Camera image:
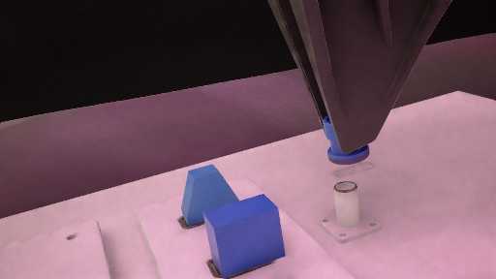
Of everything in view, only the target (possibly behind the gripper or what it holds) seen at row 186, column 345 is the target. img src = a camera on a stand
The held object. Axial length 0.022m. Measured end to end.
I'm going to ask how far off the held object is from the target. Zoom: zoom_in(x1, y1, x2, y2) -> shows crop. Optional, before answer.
zoom_in(310, 120, 410, 220)
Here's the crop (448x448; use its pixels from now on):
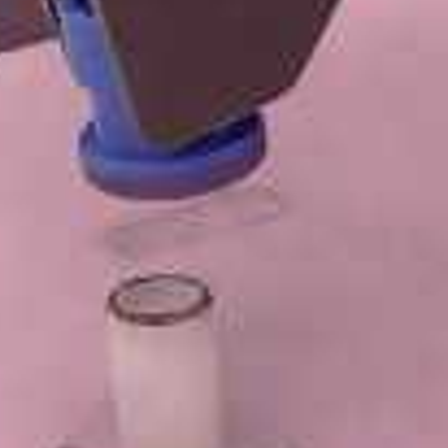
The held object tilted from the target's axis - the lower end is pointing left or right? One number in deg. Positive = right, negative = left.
4
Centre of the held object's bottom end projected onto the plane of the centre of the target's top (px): (186, 291)
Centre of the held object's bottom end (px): (175, 164)
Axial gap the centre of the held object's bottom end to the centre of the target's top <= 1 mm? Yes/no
No
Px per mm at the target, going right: 12.7
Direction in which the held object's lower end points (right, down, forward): [0.22, 0.91, 0.34]
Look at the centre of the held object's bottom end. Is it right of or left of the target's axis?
Right
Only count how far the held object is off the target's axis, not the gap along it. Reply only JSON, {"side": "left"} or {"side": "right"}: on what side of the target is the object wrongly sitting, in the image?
{"side": "right"}
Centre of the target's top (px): (158, 296)
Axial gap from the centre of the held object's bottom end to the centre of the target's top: 11.1 mm
